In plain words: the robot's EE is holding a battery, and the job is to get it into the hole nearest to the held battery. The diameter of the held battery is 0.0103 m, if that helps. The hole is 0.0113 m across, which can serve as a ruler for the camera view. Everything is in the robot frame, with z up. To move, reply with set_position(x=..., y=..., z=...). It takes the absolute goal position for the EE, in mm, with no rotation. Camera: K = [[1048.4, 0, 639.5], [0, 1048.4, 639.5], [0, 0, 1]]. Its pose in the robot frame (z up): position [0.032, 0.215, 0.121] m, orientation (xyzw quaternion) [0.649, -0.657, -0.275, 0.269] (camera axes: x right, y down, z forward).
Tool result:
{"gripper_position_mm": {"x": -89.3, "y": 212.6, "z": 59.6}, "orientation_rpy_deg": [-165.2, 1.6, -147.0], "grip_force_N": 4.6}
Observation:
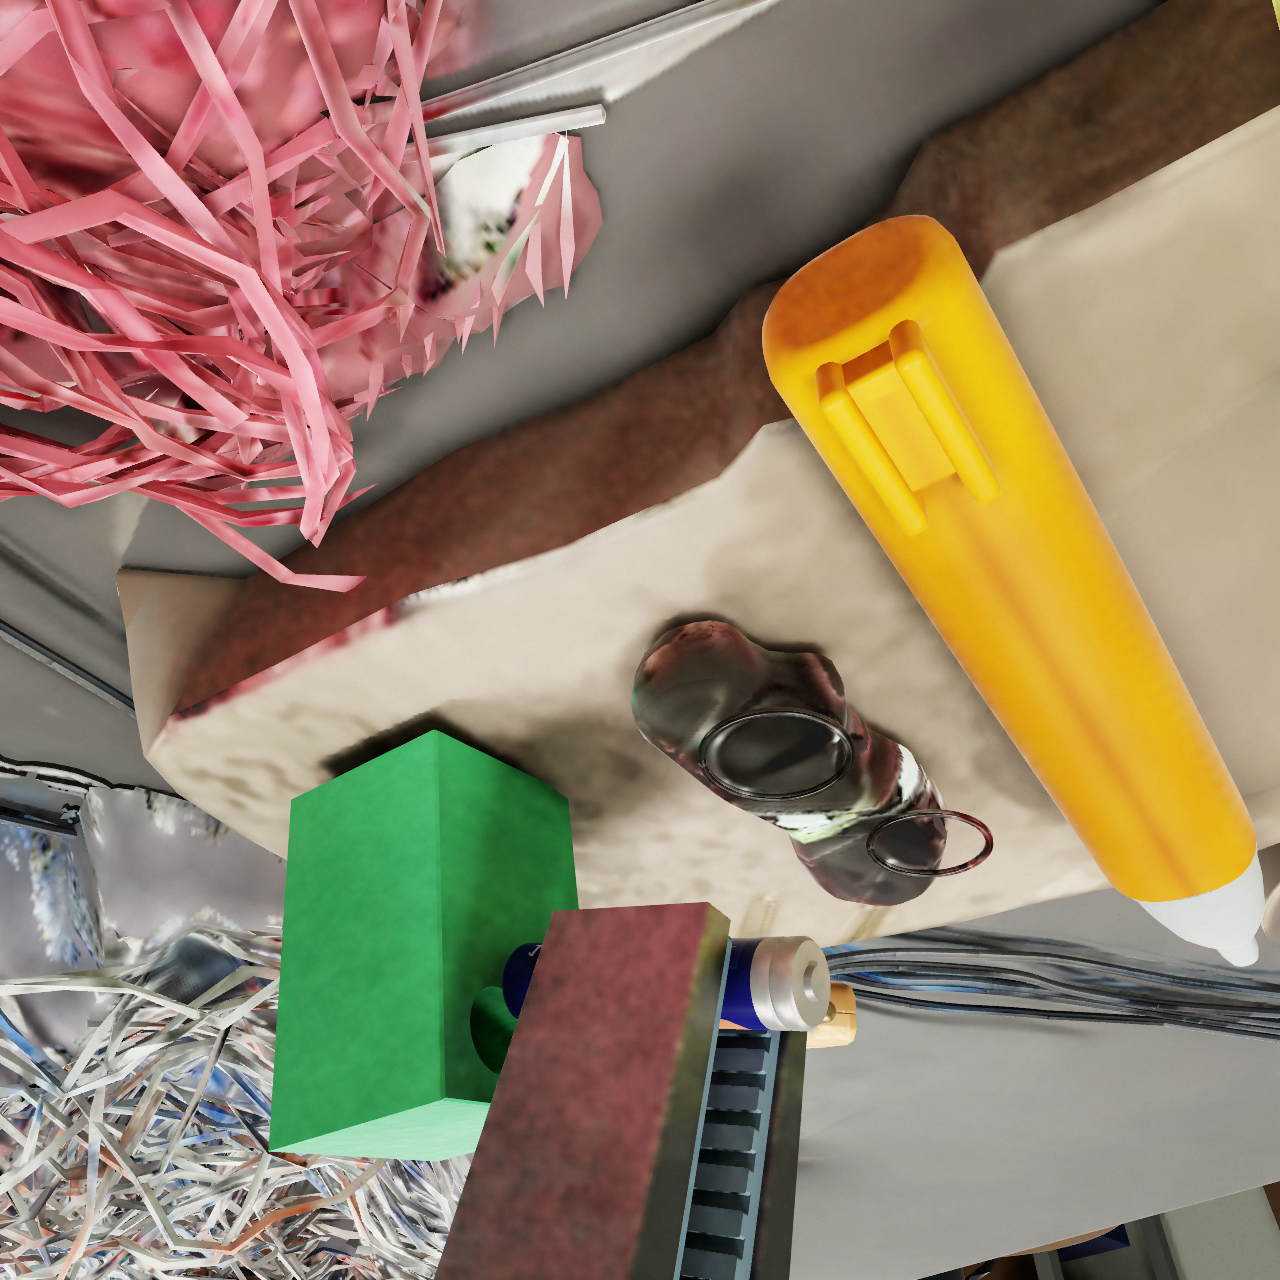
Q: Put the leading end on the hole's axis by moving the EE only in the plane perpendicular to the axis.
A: set_position(x=-88.0, y=213.5, z=66.2)
